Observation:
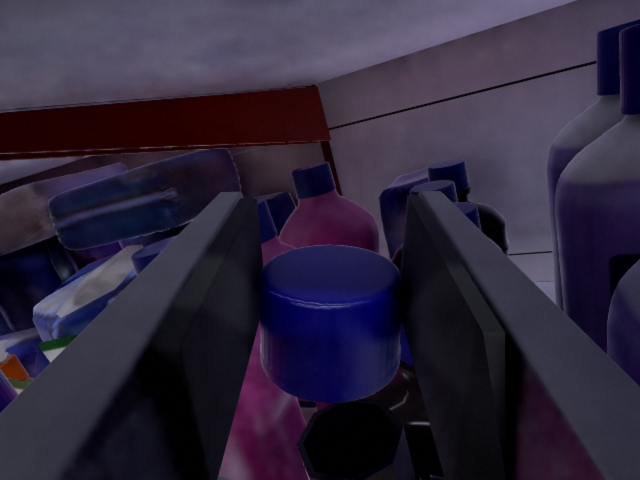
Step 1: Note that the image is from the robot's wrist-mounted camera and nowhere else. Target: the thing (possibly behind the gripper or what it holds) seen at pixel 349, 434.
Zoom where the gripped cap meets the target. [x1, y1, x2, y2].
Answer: [160, 150, 490, 480]
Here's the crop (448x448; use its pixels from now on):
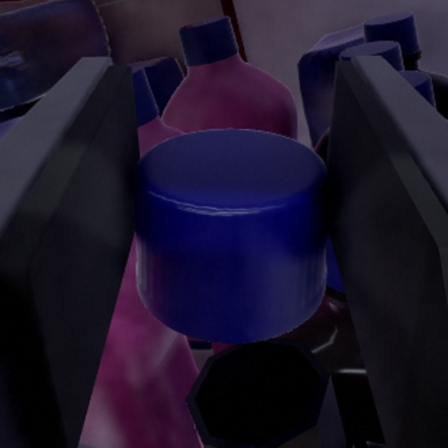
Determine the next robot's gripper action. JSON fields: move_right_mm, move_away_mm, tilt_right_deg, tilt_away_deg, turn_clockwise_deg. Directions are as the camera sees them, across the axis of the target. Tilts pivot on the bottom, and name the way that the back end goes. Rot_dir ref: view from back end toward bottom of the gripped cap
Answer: {"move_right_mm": -1.1, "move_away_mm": -3.8, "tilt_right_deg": -13, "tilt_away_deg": 5, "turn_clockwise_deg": 0}
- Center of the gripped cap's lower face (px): [230, 274]
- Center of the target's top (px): [256, 386]
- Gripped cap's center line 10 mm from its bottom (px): [230, 217]
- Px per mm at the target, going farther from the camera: 5.1
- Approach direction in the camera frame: [0.25, 0.92, 0.30]
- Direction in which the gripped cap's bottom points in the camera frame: [0.01, 0.93, 0.36]
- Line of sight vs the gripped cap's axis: 53°
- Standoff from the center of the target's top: 18 mm
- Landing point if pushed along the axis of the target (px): [257, 367]
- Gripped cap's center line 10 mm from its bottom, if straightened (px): [214, 217]
